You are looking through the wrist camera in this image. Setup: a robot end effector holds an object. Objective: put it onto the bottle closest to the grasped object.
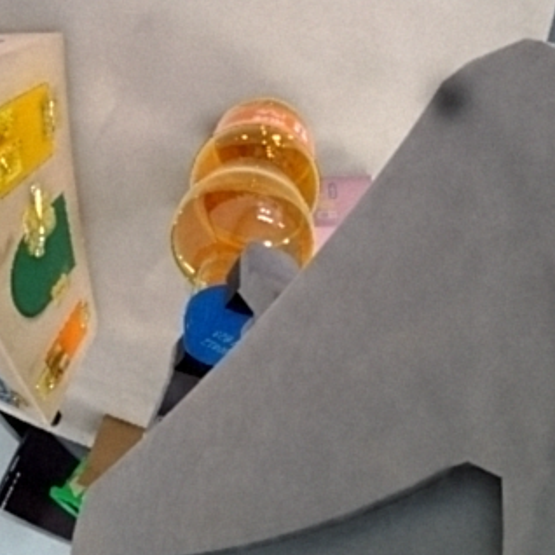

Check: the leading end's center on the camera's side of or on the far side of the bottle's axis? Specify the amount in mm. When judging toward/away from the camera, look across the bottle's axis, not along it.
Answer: Far side, 0.1 mm
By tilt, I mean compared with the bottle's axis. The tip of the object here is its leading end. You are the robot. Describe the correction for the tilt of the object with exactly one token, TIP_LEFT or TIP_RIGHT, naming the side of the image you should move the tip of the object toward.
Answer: TIP_RIGHT
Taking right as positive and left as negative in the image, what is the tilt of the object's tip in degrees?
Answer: -13°
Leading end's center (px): (226, 311)
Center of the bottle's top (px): (227, 301)
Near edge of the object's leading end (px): (233, 282)
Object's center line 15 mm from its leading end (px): (228, 347)
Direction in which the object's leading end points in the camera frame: [-0.01, -0.57, 0.82]
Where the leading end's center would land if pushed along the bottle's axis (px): (228, 302)
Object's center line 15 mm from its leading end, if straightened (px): (217, 346)
